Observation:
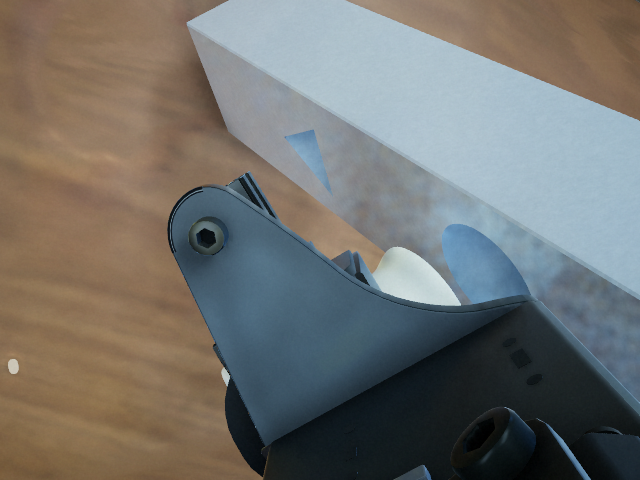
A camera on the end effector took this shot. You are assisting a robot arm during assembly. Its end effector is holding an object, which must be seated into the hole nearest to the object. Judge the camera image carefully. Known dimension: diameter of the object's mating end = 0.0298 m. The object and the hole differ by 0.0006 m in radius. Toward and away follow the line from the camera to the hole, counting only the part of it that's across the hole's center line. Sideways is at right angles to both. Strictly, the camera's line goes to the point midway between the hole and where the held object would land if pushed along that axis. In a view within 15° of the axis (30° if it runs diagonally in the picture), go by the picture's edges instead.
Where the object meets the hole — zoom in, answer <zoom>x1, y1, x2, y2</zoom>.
<zoom>360, 150, 590, 380</zoom>
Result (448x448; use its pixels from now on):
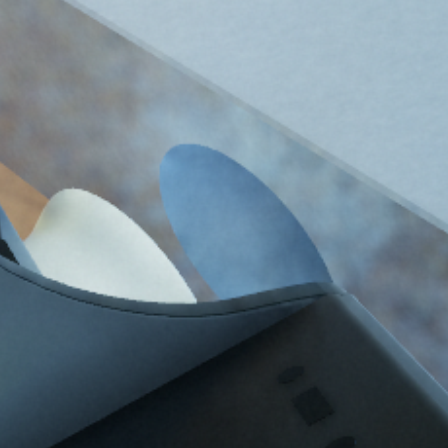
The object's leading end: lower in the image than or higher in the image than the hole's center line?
Higher
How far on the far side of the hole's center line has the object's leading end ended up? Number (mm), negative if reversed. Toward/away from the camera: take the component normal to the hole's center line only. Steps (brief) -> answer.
Leading end at (131, 289), hole at (245, 250)
Gap along the axis ≈ 14.3 mm
Pushed straight in, it lands at (216, 226)
Its miss has a component of 8.1 px away from the camera
Scale that way ≈ 3.46 px/mm
Offset = 8.1 / 3.46 = 2.3 mm
Answer: 2.3
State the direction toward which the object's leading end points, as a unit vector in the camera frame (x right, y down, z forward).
[0.79, -0.54, 0.30]
